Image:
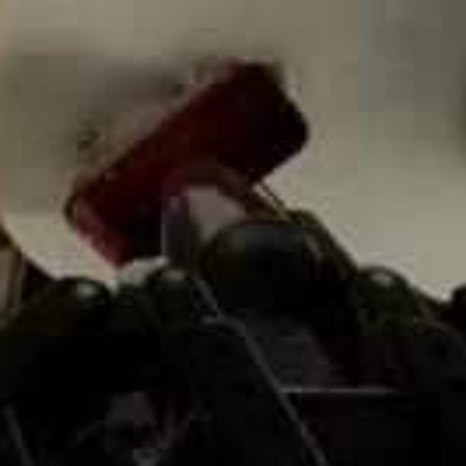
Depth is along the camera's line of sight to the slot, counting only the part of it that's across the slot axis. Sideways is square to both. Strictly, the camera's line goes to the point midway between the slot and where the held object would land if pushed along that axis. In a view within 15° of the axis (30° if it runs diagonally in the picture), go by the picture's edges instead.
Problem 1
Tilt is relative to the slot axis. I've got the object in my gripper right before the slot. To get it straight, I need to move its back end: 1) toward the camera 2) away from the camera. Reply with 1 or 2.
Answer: 2
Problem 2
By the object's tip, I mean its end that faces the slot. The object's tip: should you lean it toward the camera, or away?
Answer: toward
